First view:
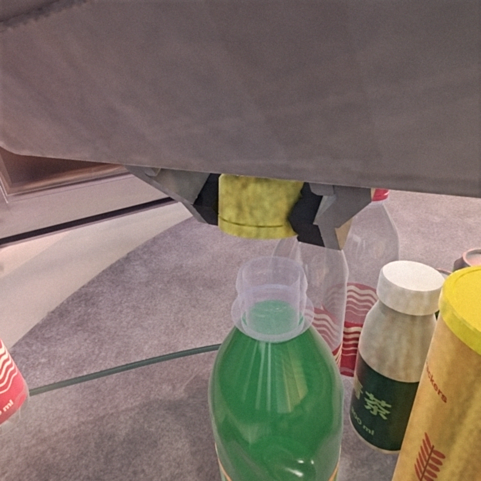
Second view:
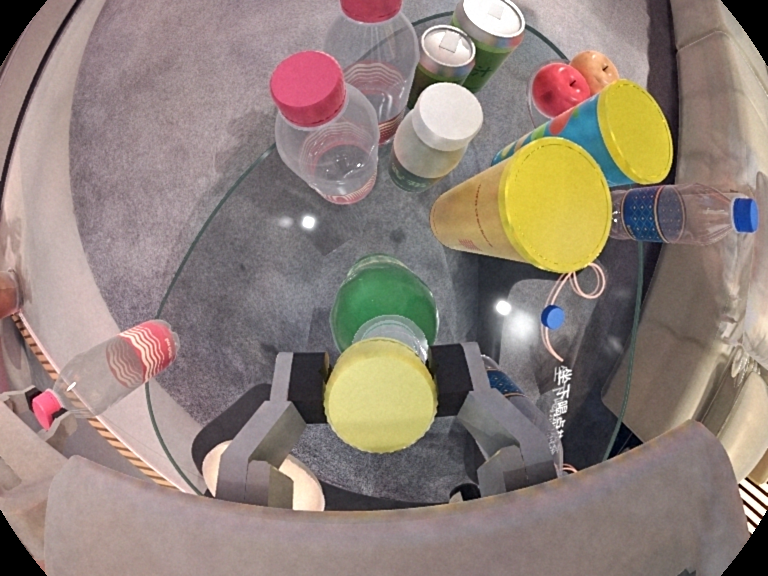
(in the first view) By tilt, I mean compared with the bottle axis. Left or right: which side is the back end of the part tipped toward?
Right
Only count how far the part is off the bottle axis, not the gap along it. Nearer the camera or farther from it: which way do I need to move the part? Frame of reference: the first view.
Nearer the camera.
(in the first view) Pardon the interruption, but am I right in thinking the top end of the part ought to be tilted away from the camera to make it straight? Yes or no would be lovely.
No
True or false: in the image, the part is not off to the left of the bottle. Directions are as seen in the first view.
False
